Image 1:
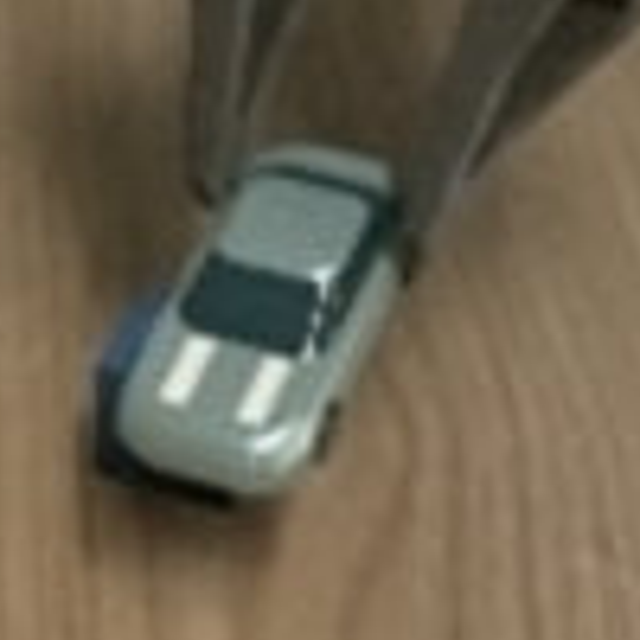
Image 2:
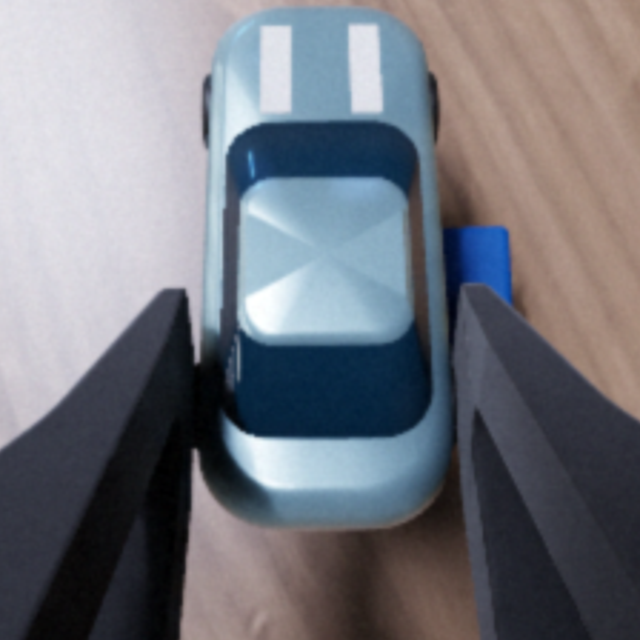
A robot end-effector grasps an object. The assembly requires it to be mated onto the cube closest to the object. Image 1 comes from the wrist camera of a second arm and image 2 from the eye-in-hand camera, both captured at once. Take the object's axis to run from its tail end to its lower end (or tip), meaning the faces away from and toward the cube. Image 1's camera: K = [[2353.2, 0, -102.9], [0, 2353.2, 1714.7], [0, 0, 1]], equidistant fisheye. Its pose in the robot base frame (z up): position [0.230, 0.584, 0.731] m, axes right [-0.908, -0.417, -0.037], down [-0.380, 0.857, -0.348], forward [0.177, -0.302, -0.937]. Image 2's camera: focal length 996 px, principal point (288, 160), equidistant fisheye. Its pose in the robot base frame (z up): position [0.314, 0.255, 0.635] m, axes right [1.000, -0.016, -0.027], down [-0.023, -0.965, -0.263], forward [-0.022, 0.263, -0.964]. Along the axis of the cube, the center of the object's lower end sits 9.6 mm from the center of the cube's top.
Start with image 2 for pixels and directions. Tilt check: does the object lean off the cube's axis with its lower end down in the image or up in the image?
down
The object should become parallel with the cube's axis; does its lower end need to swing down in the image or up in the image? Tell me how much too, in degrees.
up, 13 degrees
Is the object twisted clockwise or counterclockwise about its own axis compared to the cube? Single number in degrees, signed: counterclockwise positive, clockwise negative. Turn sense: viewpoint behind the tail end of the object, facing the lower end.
-1
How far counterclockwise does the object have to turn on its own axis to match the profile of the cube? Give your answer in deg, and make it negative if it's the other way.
1
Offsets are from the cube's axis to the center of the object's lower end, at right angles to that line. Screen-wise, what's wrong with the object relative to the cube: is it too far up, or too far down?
It's too far up on the screen.
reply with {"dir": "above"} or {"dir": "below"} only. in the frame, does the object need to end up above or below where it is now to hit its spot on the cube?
{"dir": "below"}
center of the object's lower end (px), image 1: (277, 338)
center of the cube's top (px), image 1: (194, 341)
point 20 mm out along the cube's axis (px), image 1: (201, 245)
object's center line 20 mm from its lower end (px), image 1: (276, 254)
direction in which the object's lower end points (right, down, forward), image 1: [0.14, 0.15, 0.98]
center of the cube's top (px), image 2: (428, 312)
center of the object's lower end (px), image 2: (321, 265)
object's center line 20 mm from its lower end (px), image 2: (324, 202)
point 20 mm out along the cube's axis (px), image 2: (446, 293)
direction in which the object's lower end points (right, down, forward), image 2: [0.02, 0.47, 0.88]
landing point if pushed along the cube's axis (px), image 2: (321, 276)
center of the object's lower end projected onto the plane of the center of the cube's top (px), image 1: (273, 384)
